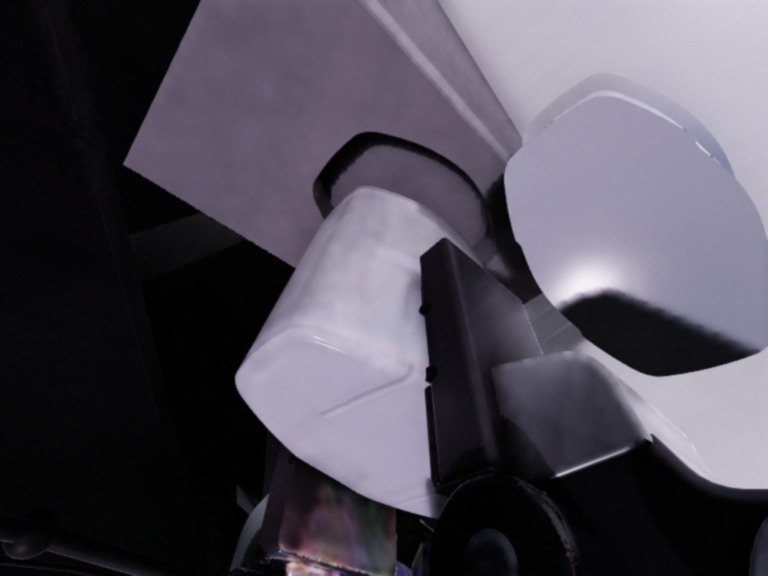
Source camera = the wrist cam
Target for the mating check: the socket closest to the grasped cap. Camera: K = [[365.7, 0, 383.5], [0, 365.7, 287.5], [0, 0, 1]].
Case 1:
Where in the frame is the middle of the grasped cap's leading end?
x=410, y=271
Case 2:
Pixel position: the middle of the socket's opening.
x=411, y=224
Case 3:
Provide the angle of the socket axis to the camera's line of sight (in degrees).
33.7°
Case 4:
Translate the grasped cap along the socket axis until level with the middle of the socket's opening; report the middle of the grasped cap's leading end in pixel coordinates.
x=406, y=239
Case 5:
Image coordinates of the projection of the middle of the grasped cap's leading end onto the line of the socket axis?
x=416, y=256
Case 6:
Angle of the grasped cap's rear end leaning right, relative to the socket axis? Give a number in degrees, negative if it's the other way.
-8.6
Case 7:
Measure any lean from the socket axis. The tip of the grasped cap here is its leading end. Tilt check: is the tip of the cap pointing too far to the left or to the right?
right
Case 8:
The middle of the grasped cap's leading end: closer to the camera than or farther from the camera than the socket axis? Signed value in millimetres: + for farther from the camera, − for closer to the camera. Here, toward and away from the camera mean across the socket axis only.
4
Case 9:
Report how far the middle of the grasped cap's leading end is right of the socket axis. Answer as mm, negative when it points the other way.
-2
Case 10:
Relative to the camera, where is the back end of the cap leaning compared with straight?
Toward the camera
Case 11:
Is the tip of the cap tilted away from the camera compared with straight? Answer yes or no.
yes
